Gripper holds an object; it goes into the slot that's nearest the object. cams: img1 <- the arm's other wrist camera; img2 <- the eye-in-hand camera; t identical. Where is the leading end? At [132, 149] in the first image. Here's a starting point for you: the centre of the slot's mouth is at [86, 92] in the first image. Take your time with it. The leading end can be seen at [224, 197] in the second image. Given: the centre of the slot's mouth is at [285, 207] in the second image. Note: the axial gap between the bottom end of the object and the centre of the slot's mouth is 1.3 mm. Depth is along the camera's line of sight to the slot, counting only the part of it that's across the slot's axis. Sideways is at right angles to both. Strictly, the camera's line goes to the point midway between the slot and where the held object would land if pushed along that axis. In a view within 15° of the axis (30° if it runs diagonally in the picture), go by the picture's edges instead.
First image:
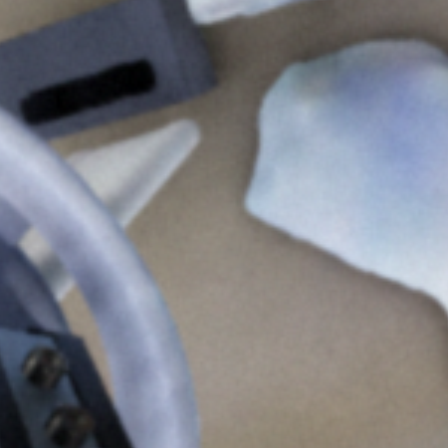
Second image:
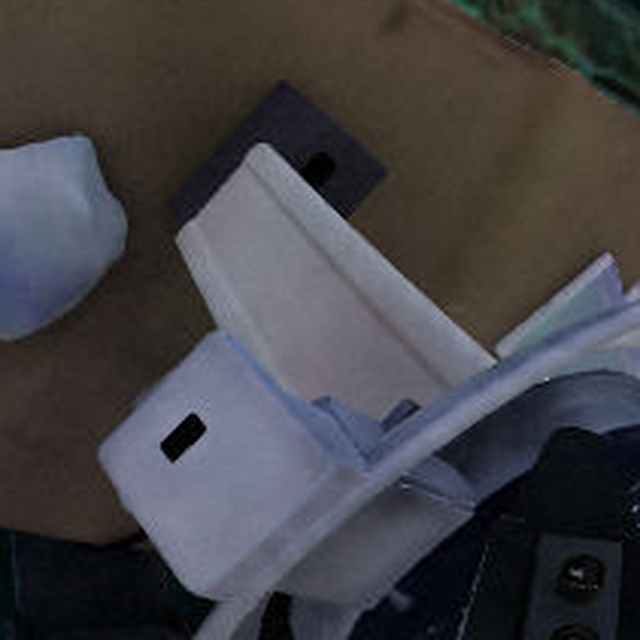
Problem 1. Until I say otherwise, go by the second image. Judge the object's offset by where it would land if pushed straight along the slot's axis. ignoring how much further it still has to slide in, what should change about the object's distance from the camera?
make it farther
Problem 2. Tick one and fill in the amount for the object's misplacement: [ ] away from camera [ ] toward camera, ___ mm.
Toward camera, 22.4 mm
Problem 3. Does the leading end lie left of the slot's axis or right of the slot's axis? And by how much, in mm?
Left, 16.0 mm
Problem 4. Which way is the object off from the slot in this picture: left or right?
left
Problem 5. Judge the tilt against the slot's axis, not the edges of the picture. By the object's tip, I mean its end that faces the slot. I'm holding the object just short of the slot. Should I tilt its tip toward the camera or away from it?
Toward the camera.
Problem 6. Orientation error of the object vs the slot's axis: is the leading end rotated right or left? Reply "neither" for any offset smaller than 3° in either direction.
neither
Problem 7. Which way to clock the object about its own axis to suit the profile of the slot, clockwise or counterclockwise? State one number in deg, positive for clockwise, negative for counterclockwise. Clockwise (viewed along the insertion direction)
2
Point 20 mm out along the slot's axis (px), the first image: [67, 98]
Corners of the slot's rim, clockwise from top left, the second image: [321, 147], [340, 164], [249, 264], [228, 249]
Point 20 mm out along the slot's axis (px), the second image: [305, 230]
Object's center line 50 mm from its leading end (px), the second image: [266, 256]
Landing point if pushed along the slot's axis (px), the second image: [223, 195]
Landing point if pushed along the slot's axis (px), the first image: [133, 148]
